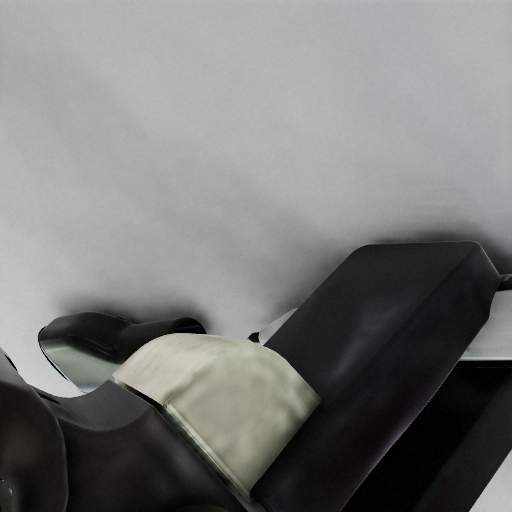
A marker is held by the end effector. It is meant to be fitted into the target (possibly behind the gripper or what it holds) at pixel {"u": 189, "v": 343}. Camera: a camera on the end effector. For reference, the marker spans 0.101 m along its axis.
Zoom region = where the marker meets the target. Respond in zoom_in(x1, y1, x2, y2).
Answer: zoom_in(140, 260, 290, 410)
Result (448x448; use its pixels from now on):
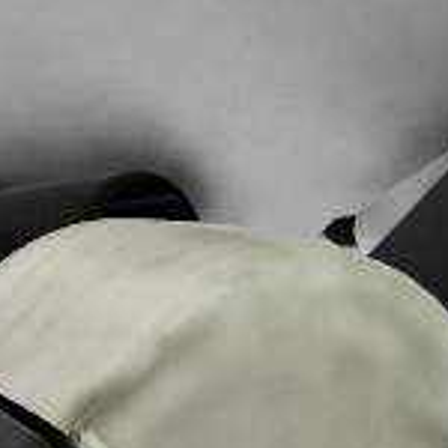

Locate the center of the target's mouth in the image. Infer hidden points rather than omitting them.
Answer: (148, 248)

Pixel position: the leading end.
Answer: (319, 233)

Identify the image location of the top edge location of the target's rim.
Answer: (142, 180)

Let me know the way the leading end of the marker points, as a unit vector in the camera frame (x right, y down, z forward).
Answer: [-0.63, 0.15, 0.76]

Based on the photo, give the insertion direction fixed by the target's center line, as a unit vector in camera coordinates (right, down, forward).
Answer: [-0.72, 0.17, 0.67]

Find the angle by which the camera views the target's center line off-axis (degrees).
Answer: 40

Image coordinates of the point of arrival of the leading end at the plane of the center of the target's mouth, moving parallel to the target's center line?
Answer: (188, 247)

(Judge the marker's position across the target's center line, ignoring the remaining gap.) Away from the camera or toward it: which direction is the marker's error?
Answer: Away from the camera.

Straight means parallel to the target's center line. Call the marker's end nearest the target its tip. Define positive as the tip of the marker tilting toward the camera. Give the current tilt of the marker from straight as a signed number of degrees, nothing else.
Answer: -8

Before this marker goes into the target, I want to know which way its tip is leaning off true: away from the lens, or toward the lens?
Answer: Away from the lens
